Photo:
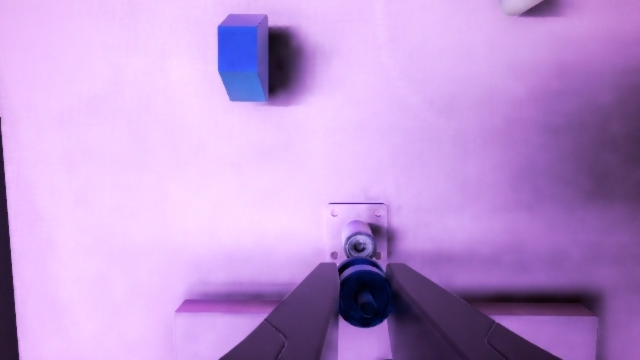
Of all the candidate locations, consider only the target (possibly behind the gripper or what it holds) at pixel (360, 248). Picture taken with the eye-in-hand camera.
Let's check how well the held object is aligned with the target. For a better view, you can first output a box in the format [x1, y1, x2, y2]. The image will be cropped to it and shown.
[250, 200, 410, 360]
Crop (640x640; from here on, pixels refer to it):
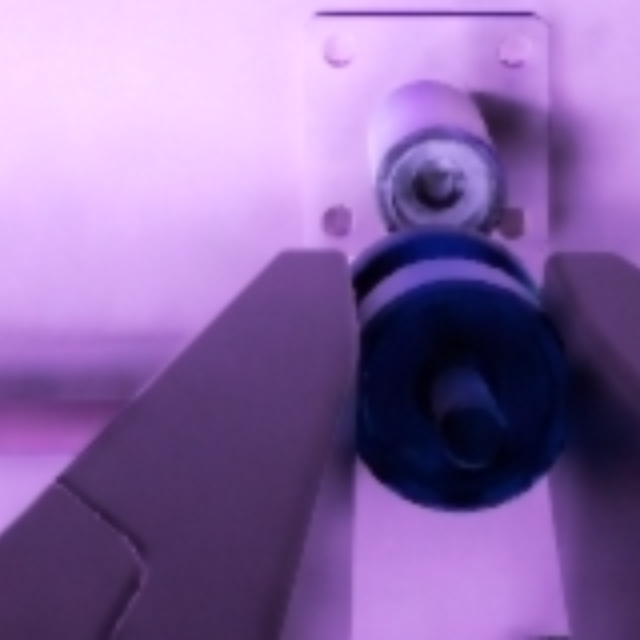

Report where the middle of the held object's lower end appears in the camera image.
(435, 332)

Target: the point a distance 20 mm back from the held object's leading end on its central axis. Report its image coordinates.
(470, 425)

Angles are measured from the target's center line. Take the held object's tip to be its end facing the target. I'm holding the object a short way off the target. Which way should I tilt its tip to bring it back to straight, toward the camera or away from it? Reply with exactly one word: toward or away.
toward

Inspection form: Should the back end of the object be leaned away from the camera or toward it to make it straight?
The back end should be leaned 6° away from the camera.

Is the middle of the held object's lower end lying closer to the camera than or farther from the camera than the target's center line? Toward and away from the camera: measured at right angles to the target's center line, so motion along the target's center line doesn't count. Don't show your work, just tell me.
Farther

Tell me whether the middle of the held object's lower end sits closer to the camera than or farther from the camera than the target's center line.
Farther

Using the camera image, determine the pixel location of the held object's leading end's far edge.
(460, 441)

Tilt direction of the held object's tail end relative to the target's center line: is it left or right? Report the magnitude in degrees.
Right, 2°

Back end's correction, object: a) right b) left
b

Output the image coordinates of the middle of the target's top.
(441, 193)

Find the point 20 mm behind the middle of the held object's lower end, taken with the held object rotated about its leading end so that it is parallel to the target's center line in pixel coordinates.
(462, 467)

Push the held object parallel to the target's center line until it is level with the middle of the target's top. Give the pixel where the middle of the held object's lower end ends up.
(433, 319)

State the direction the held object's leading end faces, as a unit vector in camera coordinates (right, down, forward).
[0.00, -0.01, 1.00]

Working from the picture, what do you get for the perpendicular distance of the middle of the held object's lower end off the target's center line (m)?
0.008 m
